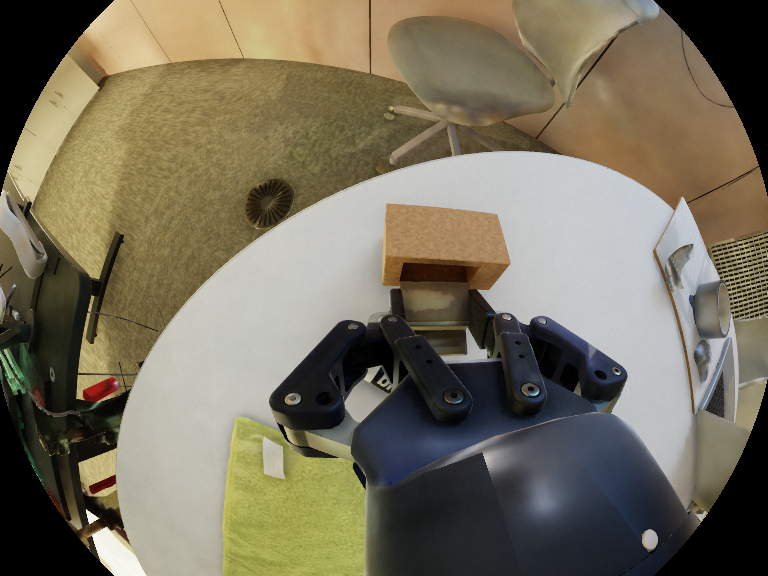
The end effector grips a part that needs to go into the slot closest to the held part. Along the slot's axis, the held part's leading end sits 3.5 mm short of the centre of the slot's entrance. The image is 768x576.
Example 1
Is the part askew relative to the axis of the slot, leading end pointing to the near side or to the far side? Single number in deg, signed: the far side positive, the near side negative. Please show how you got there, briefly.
Leading end at [432, 287]
30 mm back along its center line: [435, 333]
If it were straight, that would be at [435, 332]
The difference has a component of 1.3 px to the far side
At about 0.51 px/mm, that's 1.3 / 0.51 = 2.5 mm
Its back end leans asin(2.5 / 30) = 5° that way, so its leading end points to the near side
Answer: -5
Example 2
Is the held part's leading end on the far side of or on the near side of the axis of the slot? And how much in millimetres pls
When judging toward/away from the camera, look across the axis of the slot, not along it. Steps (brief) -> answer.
Leading end at [432, 287], slot at [438, 274]
Gap along the axis ≈ 3.5 mm
Pushed straight in, it lands at [432, 282]
Its miss has a component of 7.3 px to the far side
Scale that way ≈ 0.78 px/mm
Offset = 7.3 / 0.78 = 9.4 mm
Answer: Far side, 9.4 mm
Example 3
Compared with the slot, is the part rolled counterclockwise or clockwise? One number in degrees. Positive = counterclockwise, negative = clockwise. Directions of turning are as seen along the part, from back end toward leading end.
+1
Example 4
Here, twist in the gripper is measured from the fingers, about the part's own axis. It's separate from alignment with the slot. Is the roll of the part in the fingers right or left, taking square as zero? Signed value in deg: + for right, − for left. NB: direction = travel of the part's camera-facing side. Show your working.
Across its leading end, its midline runs from [398, 286] to [464, 287]
Square in the fingers, that would run from [398, 286] to [465, 287]
So it's rolled about 1° right
Answer: +1
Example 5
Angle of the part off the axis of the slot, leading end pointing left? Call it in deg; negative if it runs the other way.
0
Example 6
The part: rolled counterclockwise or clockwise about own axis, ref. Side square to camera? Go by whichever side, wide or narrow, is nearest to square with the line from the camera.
Clockwise
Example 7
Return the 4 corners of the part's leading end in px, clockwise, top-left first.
[400, 280], [469, 281], [460, 293], [397, 292]
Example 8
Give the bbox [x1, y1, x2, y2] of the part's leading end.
[397, 280, 469, 293]
